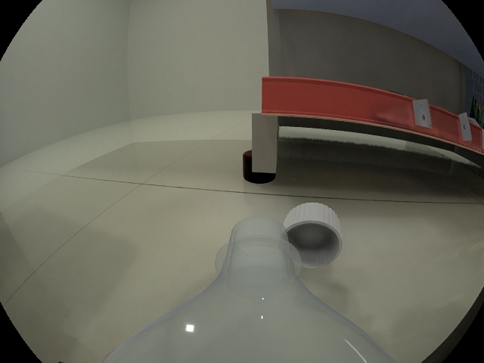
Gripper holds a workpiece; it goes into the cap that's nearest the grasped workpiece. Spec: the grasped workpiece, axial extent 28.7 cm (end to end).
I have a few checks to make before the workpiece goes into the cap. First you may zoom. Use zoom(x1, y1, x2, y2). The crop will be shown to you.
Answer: zoom(150, 100, 380, 330)
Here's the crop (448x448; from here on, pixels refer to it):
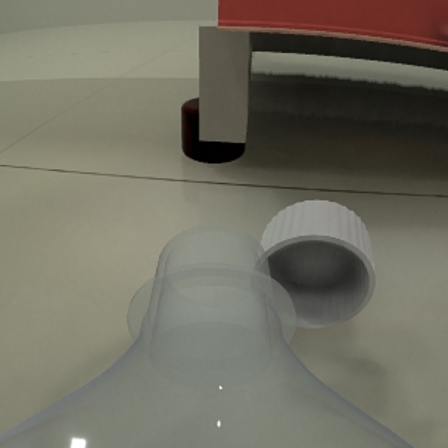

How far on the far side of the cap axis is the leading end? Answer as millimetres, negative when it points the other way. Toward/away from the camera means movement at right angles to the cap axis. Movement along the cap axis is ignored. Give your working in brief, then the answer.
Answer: Leading end at (213, 269), cap at (312, 286)
Gap along the axis ≈ 4.9 mm
Pushed straight in, it lands at (218, 257)
Its miss has a component of 8.8 px to the near side
Scale that way ≈ 3.18 px/mm
Offset = 8.8 / 3.18 = 2.8 mm
So: -2.8

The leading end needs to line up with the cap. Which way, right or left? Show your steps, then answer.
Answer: Leading end at (213, 269), cap at (312, 286)
Gap along the axis ≈ 4.9 mm
Pushed straight in, it lands at (218, 257)
Its miss has a component of 99.0 px left
Scale that way ≈ 4.21 px/mm
Offset = 99.0 / 4.21 = 23.5 mm
So: right

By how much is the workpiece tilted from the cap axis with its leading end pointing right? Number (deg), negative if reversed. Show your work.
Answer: Leading end at (213, 269)
30 mm back along its center line: (209, 383)
If it were straight, that would be at (162, 377)
The difference has a component of 46.1 px right
At about 5.94 px/mm, that's 46.1 / 5.94 = 7.8 mm
Its rear end leans asin(7.8 / 30) = 15° that way, so its leading end points left
So: -15

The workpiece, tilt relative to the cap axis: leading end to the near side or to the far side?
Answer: far side

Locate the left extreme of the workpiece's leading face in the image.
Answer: (158, 264)

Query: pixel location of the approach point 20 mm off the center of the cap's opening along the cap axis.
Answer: (304, 353)

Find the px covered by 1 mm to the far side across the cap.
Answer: 3.2

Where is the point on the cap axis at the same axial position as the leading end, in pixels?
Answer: (311, 301)
